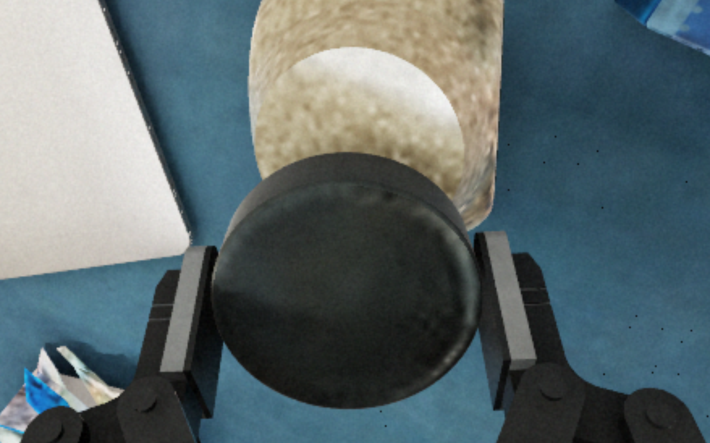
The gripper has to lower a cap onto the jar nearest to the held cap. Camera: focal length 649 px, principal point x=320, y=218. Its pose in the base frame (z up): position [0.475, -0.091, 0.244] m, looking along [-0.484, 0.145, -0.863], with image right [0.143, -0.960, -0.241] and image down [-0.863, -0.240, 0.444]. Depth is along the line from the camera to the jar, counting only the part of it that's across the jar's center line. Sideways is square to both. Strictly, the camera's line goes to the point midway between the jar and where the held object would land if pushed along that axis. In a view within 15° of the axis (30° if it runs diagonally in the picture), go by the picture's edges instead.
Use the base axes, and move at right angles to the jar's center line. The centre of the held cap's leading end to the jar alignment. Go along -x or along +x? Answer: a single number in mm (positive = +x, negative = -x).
28.9
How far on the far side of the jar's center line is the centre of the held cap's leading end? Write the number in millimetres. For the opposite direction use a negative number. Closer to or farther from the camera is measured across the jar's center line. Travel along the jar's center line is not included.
27.3
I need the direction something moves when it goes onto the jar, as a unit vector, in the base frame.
[0.00, 0.00, -1.00]
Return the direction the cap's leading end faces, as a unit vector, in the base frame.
[-0.04, 0.19, -0.98]
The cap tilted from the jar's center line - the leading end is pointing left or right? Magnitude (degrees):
left, 10°
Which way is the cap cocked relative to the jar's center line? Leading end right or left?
left
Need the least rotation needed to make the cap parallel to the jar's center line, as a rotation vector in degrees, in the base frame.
[-11, -2, 0]
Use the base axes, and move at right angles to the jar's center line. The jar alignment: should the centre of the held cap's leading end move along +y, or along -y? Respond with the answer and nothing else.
+y
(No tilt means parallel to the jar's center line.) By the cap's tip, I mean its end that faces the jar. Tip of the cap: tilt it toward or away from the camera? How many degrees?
Toward, 4°
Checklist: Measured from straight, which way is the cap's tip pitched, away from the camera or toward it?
The tip is pitched 4° away from the camera.
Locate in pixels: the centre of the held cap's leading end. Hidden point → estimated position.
x=346, y=267
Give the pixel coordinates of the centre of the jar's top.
x=355, y=154
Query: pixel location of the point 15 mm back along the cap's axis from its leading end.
x=345, y=299
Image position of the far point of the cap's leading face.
x=304, y=358
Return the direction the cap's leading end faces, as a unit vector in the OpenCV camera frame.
[0.05, -0.45, 0.89]
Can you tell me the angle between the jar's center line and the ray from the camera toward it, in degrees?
24°
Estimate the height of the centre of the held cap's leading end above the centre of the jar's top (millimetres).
7.5 mm
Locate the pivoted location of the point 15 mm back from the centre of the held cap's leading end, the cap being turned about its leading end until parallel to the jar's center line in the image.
x=333, y=298
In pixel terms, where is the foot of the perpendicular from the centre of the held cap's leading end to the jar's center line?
x=349, y=165
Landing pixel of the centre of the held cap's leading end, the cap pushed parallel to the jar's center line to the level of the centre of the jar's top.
x=352, y=253
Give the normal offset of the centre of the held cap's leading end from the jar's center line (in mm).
29.2 mm
